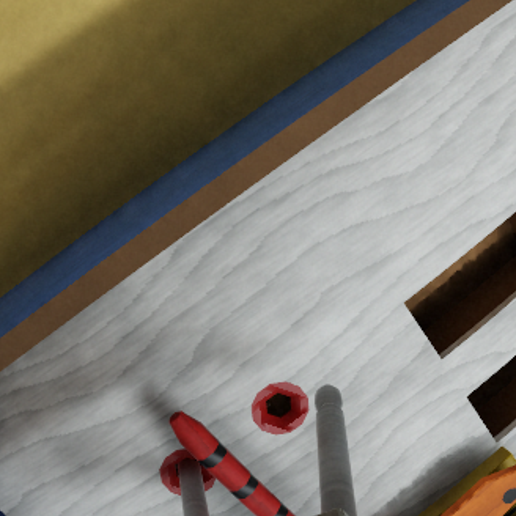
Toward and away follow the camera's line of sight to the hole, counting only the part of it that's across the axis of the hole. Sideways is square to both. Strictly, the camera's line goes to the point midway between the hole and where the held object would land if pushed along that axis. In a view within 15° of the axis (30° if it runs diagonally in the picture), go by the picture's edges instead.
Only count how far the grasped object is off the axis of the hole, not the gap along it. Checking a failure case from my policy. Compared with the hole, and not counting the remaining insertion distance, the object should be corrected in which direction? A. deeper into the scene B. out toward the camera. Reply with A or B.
A
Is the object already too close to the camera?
Yes
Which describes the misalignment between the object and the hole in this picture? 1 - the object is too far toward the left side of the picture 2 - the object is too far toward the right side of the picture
2
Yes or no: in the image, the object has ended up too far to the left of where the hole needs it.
No
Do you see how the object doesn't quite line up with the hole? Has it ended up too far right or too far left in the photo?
It's ended up too far right.
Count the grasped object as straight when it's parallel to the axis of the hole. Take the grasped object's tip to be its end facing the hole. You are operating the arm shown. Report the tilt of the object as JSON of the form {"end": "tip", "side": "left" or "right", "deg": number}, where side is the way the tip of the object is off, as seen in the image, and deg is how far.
{"end": "tip", "side": "right", "deg": 14}
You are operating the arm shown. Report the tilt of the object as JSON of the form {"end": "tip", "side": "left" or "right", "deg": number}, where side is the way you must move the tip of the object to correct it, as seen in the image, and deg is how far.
{"end": "tip", "side": "left", "deg": 14}
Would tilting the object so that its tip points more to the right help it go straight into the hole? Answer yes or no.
no
